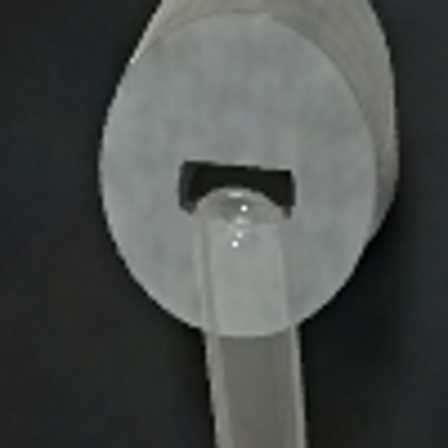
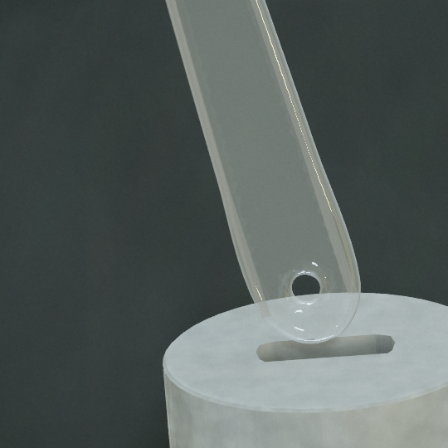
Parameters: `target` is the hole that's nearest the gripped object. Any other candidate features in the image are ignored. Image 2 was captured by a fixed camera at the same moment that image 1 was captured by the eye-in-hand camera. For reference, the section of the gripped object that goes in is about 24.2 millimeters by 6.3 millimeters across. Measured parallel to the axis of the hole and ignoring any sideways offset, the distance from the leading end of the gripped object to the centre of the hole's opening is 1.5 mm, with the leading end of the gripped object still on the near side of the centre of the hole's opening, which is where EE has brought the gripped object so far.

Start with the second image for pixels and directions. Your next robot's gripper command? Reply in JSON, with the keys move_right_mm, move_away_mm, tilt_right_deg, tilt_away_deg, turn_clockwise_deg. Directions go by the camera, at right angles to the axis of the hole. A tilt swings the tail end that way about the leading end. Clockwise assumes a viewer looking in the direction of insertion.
{"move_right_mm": 0.1, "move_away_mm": 0.1, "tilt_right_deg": 14, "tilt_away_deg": -5, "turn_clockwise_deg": -5}
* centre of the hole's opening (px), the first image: (235, 193)
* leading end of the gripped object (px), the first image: (235, 195)
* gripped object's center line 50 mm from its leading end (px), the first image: (250, 326)
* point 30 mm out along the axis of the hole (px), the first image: (214, 255)
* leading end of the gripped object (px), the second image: (324, 341)
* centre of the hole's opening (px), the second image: (325, 347)
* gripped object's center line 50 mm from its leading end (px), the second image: (252, 121)
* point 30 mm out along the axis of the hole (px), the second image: (316, 213)
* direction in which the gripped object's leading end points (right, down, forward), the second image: [0.31, 0.92, 0.23]
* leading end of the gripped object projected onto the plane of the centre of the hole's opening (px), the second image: (324, 347)
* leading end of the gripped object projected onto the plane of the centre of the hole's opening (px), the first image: (236, 193)
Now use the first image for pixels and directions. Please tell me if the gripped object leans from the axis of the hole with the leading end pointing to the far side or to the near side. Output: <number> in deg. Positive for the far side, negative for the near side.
-1
